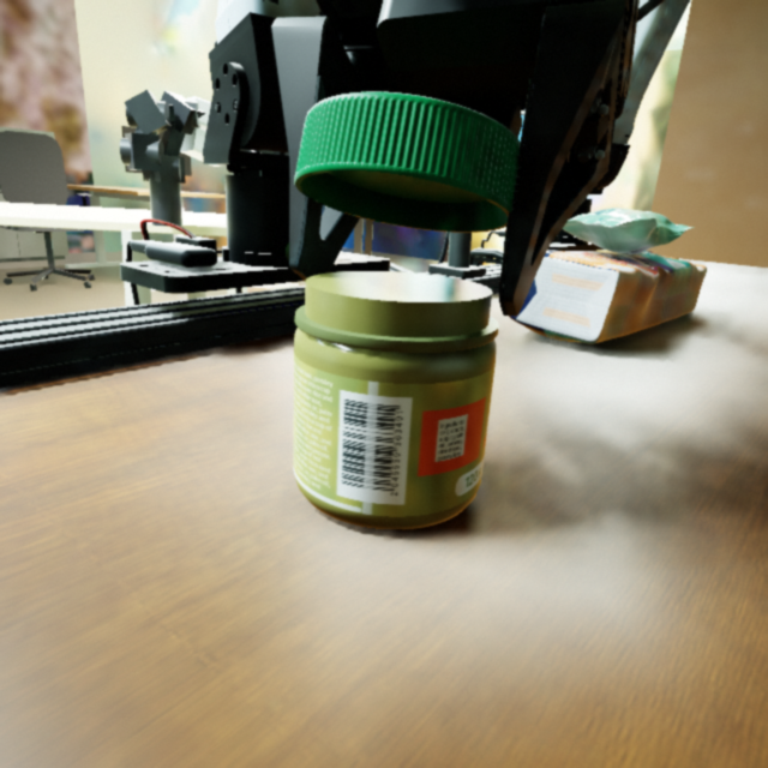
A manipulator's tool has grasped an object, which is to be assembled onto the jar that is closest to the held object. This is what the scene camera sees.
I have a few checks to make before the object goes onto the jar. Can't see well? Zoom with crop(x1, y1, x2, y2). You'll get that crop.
crop(200, 10, 570, 380)
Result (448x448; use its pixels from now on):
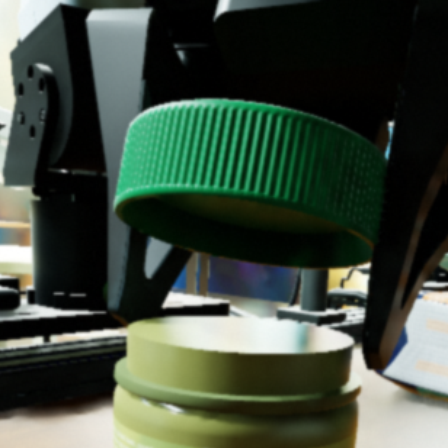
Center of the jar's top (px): (240, 332)
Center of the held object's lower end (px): (246, 237)
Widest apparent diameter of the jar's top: 227 px
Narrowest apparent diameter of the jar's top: 36 px
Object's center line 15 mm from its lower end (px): (256, 177)
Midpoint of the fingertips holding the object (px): (239, 335)
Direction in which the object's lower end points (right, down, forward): [-0.17, 0.98, 0.09]
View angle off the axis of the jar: 81 degrees
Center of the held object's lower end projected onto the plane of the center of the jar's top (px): (240, 332)
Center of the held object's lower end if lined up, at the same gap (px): (246, 237)
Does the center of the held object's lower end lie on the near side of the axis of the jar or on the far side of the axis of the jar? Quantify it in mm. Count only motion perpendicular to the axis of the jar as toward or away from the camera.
Hard to tell from this view: probably between 7.0 mm to the near side and 4.0 mm to the far side. I'd look again from closer, or from another side.
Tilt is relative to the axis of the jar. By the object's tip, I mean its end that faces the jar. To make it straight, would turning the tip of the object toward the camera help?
No
